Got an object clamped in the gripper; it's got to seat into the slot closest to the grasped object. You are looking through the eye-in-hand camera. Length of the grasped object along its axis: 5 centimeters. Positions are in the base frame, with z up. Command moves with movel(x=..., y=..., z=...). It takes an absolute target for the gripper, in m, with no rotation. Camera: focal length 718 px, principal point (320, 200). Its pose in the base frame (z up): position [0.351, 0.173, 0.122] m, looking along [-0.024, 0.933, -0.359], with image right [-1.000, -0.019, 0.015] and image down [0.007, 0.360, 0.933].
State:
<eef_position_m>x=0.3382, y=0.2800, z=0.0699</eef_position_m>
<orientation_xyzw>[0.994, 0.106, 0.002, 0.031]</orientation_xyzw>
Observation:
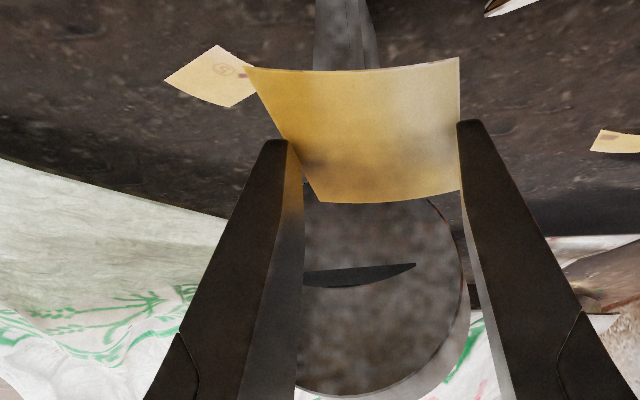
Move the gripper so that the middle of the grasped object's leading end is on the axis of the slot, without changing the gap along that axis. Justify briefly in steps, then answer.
Now at x=0.3382, y=0.2800, z=0.0699
Move by x=0.0124, y=0.0033, z=0.0107
x: 0.3382 + 0.0124 = 0.3506
y: 0.2800 + 0.0033 = 0.2833
z: 0.0699 + 0.0107 = 0.0806
Final answer: movel(x=0.3506, y=0.2833, z=0.0806)
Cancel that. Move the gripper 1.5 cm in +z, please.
movel(x=0.3382, y=0.2800, z=0.0849)
